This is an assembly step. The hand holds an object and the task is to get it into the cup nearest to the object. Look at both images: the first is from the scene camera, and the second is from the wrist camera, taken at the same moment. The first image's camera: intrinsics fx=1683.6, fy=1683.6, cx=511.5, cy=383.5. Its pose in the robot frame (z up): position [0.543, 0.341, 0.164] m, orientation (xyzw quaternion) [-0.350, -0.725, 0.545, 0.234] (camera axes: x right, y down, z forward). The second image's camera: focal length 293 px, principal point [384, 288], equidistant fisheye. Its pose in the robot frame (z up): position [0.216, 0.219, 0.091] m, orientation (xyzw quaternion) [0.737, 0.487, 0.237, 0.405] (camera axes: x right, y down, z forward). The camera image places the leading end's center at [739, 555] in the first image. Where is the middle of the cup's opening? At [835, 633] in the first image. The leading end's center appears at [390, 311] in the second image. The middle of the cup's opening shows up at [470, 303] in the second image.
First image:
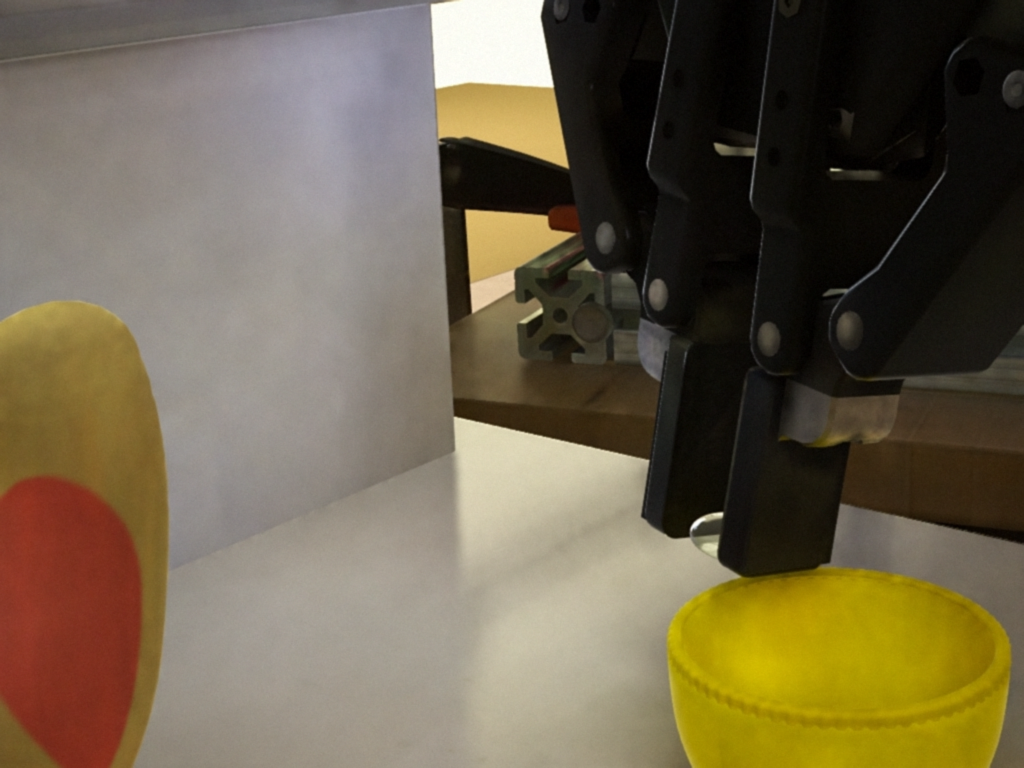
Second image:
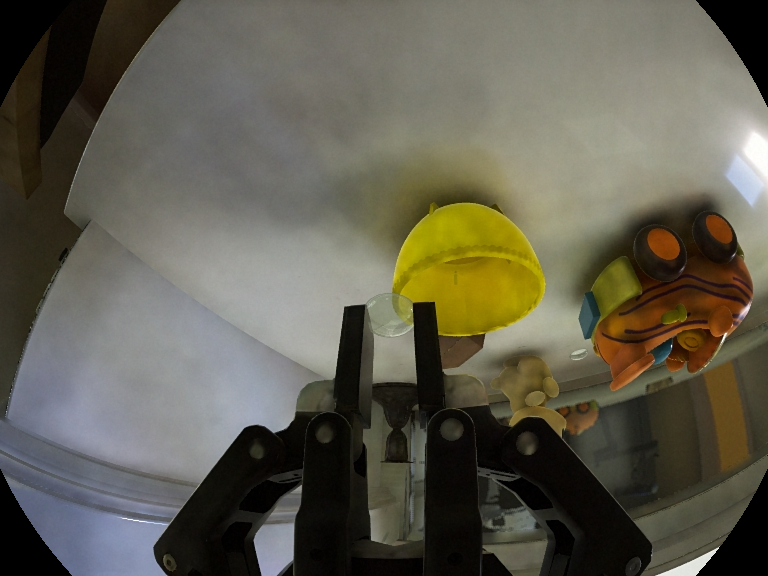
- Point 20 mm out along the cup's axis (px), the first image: [837, 525]
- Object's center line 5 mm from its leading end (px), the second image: [389, 321]
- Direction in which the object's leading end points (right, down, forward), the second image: [0.03, -0.64, 0.77]
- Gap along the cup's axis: 3.7 mm
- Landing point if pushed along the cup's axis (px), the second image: [390, 302]
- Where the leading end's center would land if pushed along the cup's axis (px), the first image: [739, 574]
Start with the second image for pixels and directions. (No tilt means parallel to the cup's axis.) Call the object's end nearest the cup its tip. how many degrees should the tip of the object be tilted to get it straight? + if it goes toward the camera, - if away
+15.7°
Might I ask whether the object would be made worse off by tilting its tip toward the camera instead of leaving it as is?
No
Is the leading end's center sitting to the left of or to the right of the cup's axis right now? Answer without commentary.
Left
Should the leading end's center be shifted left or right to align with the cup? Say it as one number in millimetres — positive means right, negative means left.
29.2
